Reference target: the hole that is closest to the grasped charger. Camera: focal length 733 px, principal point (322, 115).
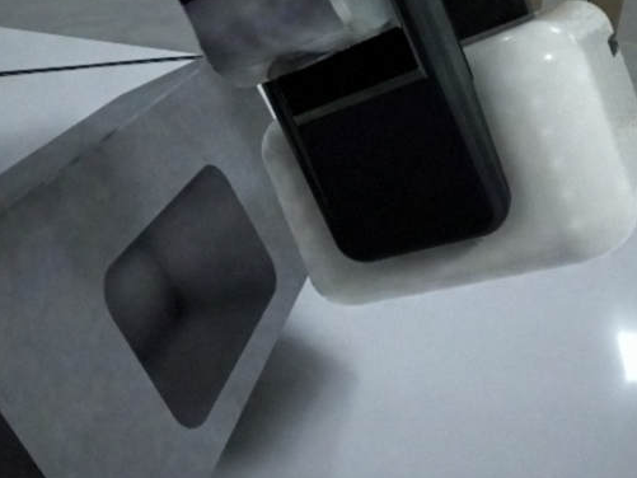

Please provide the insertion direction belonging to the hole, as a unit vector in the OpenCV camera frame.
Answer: [-0.86, 0.34, 0.37]

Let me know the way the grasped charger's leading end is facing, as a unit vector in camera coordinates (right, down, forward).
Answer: [-0.82, 0.29, 0.49]

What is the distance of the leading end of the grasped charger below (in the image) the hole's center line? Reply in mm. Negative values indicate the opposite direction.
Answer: -9

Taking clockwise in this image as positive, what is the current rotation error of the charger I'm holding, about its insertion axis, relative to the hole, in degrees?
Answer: +11.0°

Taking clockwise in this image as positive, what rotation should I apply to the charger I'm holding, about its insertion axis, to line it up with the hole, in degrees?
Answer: -11.0°

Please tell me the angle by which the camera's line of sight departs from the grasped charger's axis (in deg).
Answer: 60.1°

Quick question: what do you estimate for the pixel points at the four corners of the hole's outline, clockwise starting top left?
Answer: (214, 155), (282, 278), (191, 445), (91, 284)

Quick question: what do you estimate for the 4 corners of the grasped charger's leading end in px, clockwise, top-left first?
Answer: (245, 141), (357, 87), (406, 213), (311, 307)

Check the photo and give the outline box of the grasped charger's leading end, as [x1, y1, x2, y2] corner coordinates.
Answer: [245, 87, 406, 307]

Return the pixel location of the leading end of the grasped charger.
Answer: (337, 182)

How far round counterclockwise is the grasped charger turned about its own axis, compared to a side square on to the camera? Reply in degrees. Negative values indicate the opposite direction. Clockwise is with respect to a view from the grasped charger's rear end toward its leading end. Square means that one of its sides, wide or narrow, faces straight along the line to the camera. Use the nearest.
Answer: 9.7

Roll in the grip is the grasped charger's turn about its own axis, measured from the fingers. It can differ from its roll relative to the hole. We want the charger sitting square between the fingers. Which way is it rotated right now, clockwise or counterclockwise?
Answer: Right now it's rotated clockwise, by 10.4°.

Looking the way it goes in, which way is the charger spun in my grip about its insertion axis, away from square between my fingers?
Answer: Clockwise

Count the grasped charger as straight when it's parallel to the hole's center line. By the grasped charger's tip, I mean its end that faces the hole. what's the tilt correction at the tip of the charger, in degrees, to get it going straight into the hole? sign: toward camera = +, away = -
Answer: +7.1°

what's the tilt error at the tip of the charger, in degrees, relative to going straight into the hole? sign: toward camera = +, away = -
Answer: -7.1°

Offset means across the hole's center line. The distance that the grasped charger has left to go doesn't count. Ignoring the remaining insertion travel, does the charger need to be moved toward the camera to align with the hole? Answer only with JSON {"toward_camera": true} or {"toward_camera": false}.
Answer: {"toward_camera": false}

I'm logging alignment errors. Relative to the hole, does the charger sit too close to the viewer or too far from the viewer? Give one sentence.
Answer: It sits too close to the viewer.

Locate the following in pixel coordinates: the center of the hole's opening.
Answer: (204, 281)

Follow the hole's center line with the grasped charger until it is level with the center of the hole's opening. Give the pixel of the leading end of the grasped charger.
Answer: (181, 238)

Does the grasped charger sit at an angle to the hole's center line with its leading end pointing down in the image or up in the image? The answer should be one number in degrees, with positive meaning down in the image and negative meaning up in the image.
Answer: -2.9

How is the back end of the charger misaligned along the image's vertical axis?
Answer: Tilted down
